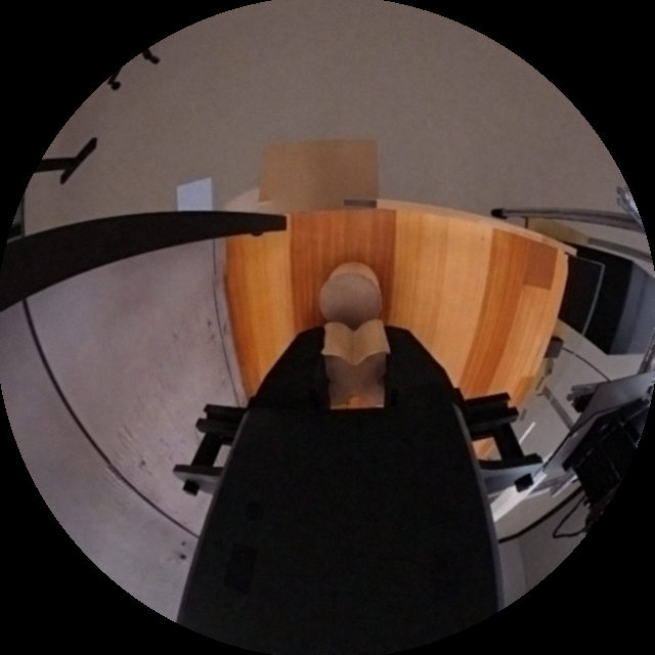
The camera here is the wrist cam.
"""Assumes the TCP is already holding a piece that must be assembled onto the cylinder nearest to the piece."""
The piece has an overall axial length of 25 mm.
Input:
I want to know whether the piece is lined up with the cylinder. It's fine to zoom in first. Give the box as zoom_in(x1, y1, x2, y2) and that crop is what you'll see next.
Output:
zoom_in(250, 200, 460, 410)
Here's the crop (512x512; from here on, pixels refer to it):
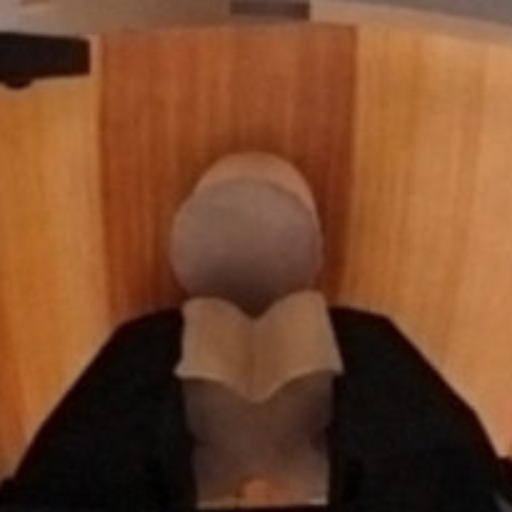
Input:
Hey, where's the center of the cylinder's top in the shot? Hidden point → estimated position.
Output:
[245, 250]
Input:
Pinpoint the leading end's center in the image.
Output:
[256, 354]
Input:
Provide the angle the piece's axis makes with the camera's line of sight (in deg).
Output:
31 deg
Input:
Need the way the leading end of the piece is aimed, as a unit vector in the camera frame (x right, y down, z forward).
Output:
[0.09, -0.44, 0.89]
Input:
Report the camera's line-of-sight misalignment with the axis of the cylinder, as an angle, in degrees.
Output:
19 deg
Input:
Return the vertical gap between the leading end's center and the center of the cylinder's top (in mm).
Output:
10.2 mm
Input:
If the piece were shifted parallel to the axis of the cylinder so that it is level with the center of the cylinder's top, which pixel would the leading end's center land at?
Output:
[258, 329]
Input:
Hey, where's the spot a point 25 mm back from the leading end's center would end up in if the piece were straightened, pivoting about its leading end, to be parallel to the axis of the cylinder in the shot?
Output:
[246, 438]
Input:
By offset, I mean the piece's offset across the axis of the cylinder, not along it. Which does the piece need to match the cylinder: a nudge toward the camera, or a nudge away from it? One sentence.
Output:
It needs a nudge toward the camera.
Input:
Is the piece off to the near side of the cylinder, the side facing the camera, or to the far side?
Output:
far
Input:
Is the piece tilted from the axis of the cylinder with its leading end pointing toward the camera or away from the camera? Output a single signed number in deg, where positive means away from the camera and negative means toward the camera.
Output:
-1
